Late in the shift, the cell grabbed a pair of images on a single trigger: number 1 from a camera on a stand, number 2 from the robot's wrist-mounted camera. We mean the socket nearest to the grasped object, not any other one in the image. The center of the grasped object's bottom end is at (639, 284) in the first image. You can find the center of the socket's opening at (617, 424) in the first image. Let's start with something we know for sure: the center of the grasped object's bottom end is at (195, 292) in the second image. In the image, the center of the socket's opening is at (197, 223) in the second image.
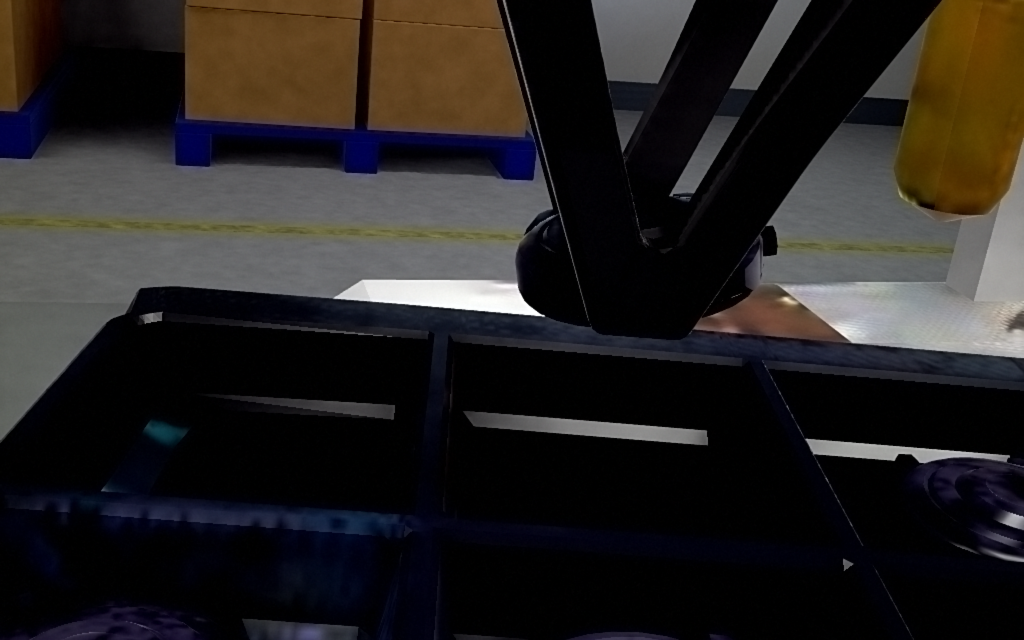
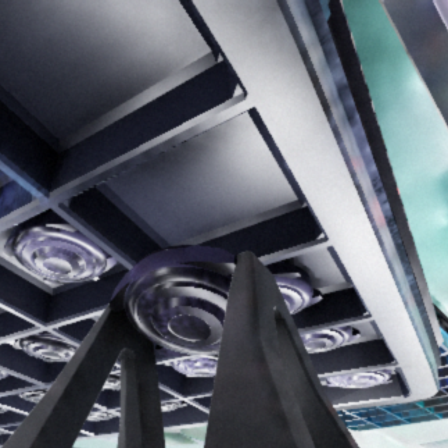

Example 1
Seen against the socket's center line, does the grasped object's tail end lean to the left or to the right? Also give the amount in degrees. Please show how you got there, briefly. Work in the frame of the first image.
Leading end at (639, 284)
10 mm back along its center line: (635, 226)
If it were straight, that would be at (648, 226)
The difference has a component of 12.8 px to the left
At about 6.22 px/mm, that's 12.8 / 6.22 = 2.1 mm
Its tail end leans asin(2.1 / 10) = 12° that way, so its leading end points to the right
Final answer: 12 deg left
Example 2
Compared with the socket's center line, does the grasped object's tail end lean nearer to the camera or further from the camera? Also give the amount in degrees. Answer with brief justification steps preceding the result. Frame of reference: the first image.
Leading end at (639, 284)
10 mm back along its center line: (635, 226)
If it were straight, that would be at (648, 226)
The difference has a component of 0.8 px nearer to the camera
At about 1.76 px/mm, that's 0.8 / 1.76 = 0.5 mm
Its tail end leans asin(0.5 / 10) = 3° that way, so its leading end points further from the camera
Final answer: 3 deg nearer
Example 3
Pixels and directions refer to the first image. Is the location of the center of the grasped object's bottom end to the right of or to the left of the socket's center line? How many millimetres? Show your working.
Leading end at (639, 284), socket at (617, 424)
Gap along the axis ≈ 26.1 mm
Pushed straight in, it lands at (618, 425)
Its miss has a component of 1.0 px to the right
Scale that way ≈ 5.8 px/mm
Offset = 1.0 / 5.8 = 0.2 mm
Final answer: 0.2 mm right
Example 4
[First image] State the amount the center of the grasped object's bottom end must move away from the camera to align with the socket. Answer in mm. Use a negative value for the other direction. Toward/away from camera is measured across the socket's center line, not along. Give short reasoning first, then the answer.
The first image: leading end at (639, 284), socket at (617, 424)
The second image: leading end at (195, 292), socket at (197, 223)
Let g be the gap along the axis, d the offset away from the first image's camera, and s the offset to the right in the first image
s ≈ 0.2 mm
In the first image it looks 23.3 mm out along the axis: 0.9 g + 0.44 d = 23.3
In the second image it looks -0.2 mm across the axis (right is positive): 0.93 d + 0.37 s = -0.2
Solving: g = 26.0 mm, d = -0.3 mm
Final answer: 0.3
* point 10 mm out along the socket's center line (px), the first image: (625, 372)
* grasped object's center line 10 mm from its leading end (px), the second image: (190, 320)
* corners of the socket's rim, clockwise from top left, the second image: (57, 204), (254, 107), (329, 240), (164, 290)
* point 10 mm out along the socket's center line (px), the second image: (197, 247)
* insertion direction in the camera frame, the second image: [0.04, -0.80, 0.59]
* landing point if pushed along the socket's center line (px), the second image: (197, 223)
